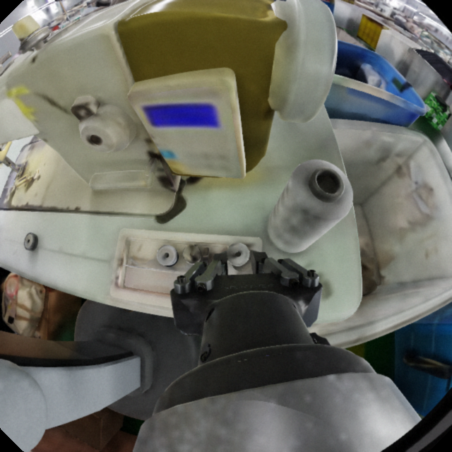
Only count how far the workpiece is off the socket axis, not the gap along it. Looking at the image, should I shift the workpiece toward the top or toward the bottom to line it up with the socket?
Shift it toward the bottom of the image.

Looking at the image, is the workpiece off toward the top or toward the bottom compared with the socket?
It's off toward the top of the image.

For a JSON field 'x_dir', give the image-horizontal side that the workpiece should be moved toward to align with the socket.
right

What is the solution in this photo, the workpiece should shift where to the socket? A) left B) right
B
